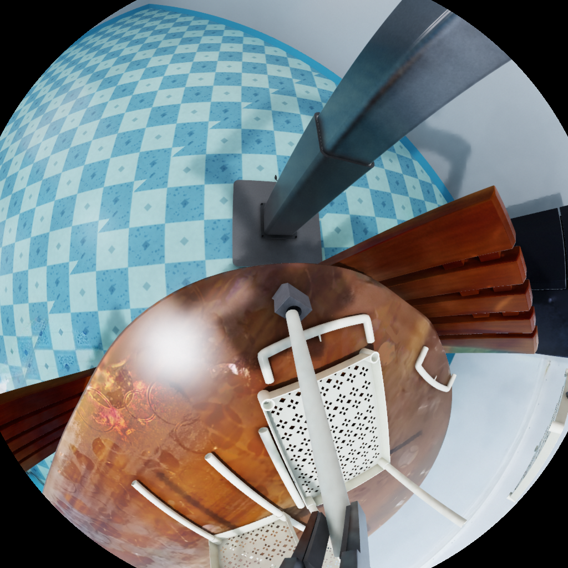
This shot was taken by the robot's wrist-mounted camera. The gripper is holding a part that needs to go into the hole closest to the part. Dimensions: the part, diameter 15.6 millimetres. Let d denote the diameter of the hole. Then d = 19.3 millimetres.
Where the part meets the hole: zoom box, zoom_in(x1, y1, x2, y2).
zoom_in(240, 270, 340, 370)
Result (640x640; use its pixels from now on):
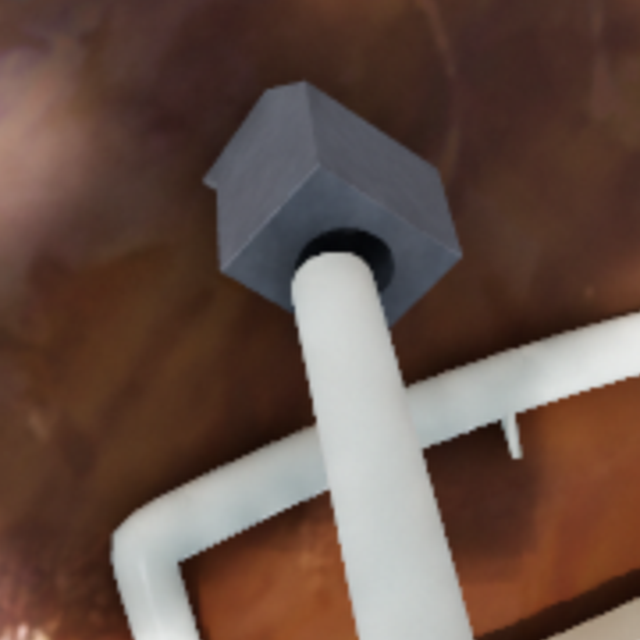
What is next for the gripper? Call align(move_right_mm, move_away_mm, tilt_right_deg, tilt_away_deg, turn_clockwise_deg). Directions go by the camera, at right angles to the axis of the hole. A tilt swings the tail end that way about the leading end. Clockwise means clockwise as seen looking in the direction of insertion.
align(2.7, -0.1, -3, 1, 0)
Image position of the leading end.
(332, 285)
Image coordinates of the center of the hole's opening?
(344, 269)
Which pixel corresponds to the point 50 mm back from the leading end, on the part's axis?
(374, 462)
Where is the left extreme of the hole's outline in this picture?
(294, 276)
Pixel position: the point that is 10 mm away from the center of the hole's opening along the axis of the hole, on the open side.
(349, 300)
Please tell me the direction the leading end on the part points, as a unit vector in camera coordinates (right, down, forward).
[-0.10, -0.46, 0.88]
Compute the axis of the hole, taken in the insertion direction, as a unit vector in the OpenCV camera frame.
[-0.06, -0.48, 0.87]
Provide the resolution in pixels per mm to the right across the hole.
5.2
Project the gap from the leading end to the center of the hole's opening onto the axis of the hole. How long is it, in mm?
4 mm
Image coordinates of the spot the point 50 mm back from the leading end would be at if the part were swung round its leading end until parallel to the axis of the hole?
(359, 469)
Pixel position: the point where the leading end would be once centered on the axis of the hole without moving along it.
(346, 282)
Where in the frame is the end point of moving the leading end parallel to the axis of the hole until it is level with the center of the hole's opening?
(330, 271)
